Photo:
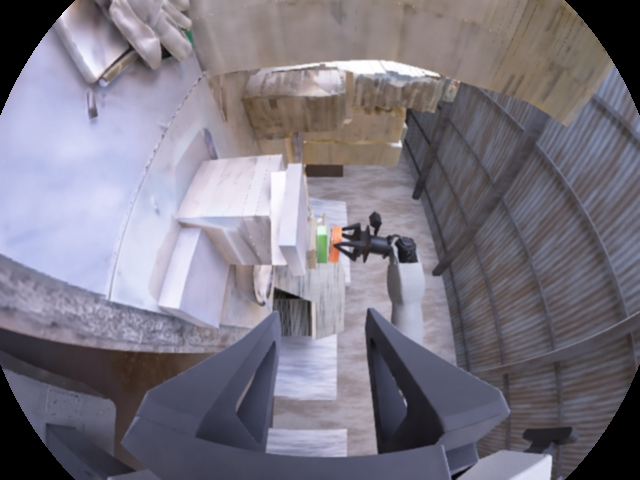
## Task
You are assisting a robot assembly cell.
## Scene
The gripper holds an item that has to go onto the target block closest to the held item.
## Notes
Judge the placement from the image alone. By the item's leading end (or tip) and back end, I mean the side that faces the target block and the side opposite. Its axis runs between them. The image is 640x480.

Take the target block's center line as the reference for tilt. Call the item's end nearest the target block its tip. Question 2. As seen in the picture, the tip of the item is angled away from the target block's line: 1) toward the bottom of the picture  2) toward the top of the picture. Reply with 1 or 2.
2
